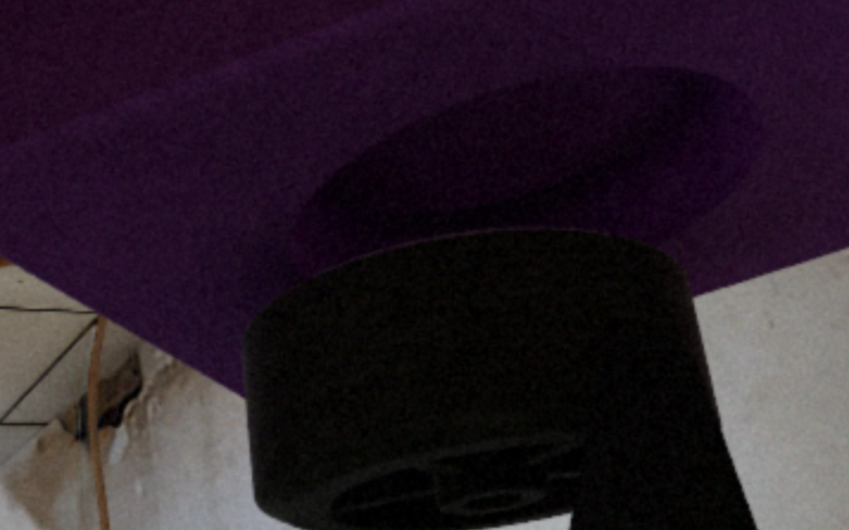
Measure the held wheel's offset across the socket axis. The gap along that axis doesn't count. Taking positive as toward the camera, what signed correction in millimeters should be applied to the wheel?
+4 mm

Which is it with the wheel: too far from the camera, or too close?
Too far from the camera, 4 mm.

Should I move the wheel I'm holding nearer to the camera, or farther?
I should move it nearer.

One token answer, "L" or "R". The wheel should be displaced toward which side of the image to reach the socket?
R

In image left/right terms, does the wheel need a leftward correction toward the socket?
No

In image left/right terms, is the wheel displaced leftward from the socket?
Yes

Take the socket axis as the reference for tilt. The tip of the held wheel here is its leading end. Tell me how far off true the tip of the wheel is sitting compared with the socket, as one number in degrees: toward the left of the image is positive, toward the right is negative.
-6°

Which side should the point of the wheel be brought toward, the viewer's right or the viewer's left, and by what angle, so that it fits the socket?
The viewer's left, 6°

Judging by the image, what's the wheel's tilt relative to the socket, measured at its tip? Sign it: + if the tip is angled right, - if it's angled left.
6°
